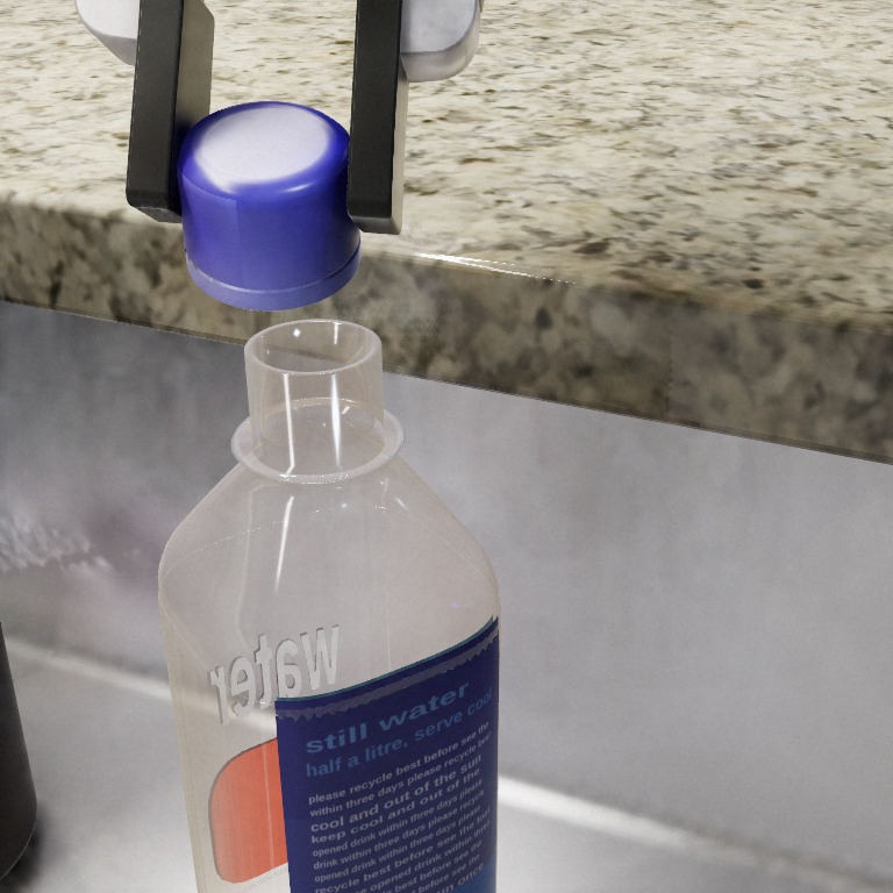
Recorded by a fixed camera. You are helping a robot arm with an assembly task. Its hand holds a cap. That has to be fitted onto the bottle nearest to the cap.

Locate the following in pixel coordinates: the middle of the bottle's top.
(313, 346)
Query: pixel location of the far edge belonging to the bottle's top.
(310, 319)
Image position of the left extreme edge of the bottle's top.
(243, 350)
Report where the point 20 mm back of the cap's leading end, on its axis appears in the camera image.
(266, 160)
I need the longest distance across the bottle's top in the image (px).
137 px
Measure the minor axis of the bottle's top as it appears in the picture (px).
57 px
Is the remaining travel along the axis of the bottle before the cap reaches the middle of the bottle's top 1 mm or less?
No
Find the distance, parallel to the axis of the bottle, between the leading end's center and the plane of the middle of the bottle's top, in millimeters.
18.1 mm
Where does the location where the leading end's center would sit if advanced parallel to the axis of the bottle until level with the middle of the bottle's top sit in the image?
(281, 349)
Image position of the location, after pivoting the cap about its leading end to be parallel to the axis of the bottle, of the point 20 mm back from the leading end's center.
(266, 145)
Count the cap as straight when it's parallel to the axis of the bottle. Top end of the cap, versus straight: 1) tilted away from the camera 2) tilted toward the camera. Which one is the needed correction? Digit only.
1
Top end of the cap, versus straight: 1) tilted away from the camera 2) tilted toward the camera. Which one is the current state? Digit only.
2
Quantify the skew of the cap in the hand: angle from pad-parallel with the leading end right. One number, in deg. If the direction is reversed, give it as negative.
-1
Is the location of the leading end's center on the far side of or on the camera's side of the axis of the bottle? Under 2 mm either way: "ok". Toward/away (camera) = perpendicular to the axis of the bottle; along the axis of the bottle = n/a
ok
